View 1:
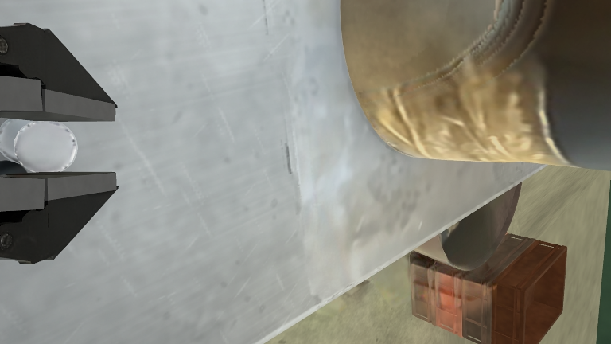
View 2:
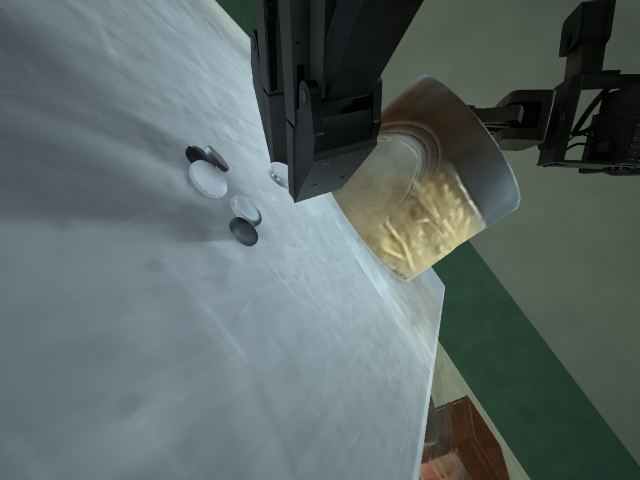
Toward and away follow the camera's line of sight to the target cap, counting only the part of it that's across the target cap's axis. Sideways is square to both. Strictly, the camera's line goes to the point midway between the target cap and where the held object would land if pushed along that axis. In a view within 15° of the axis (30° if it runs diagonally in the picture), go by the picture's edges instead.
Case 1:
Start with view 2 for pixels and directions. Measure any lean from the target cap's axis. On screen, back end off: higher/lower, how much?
Higher, 15°
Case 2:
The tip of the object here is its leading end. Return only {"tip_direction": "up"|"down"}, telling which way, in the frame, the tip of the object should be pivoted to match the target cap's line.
{"tip_direction": "up"}
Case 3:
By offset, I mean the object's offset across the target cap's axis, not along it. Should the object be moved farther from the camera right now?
No
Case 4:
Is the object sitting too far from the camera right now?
Yes
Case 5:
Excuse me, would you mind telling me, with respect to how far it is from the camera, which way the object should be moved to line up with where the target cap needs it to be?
Nearer the camera
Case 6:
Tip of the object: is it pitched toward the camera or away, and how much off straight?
Away, 10°
